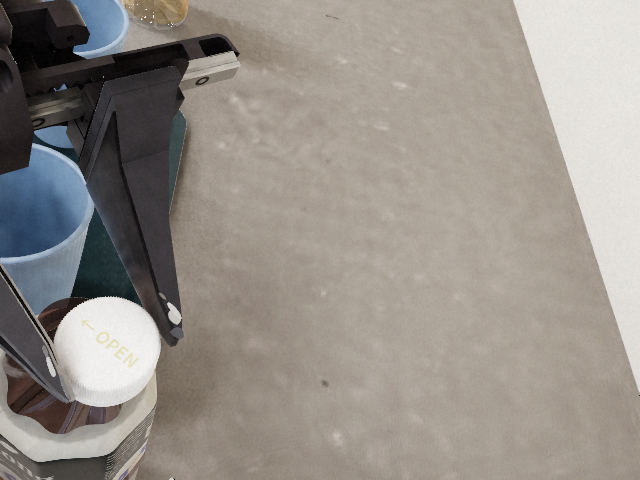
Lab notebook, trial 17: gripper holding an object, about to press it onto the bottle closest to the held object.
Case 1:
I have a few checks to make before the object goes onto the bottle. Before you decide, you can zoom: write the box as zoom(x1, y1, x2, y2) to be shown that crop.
zoom(0, 250, 230, 480)
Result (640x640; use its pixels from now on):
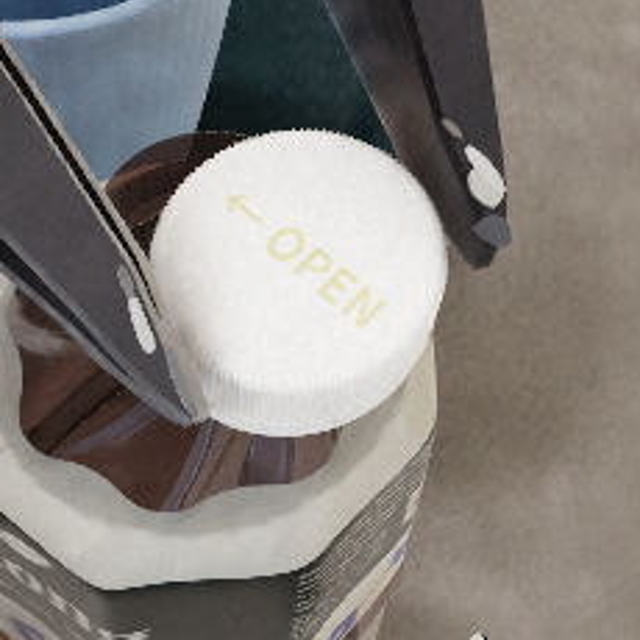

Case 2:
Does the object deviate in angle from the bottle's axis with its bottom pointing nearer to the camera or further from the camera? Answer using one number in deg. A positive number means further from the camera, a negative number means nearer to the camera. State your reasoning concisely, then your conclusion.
If it were straight, the object would be seen about 24° from end-on
It's seen about 20° from end-on
Its tail end leans 24 - 20 = 4° nearer to the camera, so its bottom points further from the camera
Final answer: 4

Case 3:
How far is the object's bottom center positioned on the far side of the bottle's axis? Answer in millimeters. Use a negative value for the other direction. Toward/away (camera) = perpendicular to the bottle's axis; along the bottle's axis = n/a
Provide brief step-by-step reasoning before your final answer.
Bottom at [293, 304], bottle at [206, 223]
Gap along the axis ≈ 2.9 mm
Pushed straight on, it lands at [292, 315]
Its miss has a component of 93.6 px nearer to the camera
Scale that way ≈ 8.06 px/mm
Offset = 93.6 / 8.06 = 11.6 mm
Final answer: -11.6

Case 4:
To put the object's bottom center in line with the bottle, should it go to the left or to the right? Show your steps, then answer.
Bottom at [293, 304], bottle at [206, 223]
Gap along the axis ≈ 2.9 mm
Pushed straight on, it lands at [292, 315]
Its miss has a component of 90.2 px to the right
Scale that way ≈ 9.34 px/mm
Offset = 90.2 / 9.34 = 9.7 mm
Final answer: Left

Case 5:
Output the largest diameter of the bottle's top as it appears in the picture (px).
230 px

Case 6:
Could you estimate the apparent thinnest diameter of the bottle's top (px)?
191 px

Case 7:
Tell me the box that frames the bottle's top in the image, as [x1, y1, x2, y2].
[89, 129, 319, 323]

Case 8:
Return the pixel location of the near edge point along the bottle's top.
[200, 323]

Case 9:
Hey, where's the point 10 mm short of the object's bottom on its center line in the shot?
[300, 271]

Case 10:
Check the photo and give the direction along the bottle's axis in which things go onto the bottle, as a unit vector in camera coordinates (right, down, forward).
[-0.30, 0.56, 0.77]

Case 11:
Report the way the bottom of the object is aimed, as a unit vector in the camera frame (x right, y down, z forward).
[-0.34, 0.50, 0.79]

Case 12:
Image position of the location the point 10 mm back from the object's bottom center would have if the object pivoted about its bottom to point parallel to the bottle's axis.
[297, 265]

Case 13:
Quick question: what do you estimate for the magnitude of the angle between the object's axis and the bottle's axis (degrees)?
4°
